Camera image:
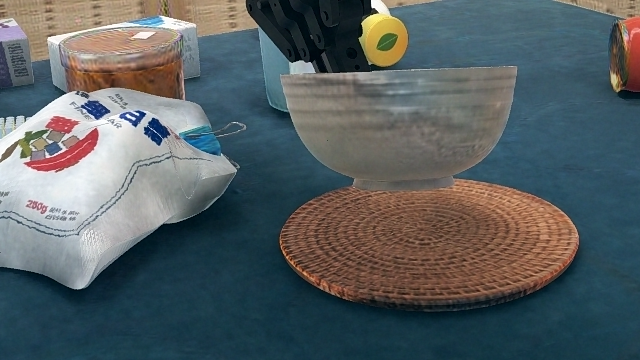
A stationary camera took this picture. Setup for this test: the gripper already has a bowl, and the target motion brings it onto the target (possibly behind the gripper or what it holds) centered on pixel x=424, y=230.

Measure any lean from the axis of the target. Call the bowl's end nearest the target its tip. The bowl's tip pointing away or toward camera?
toward
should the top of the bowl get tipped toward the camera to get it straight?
yes
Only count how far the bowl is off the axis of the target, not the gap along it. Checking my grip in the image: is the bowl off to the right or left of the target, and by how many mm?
Left, 10.5 mm
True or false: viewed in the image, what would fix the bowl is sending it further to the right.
True
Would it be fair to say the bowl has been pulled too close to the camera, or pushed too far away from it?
pulled
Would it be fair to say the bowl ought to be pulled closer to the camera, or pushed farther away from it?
pushed
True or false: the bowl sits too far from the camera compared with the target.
False
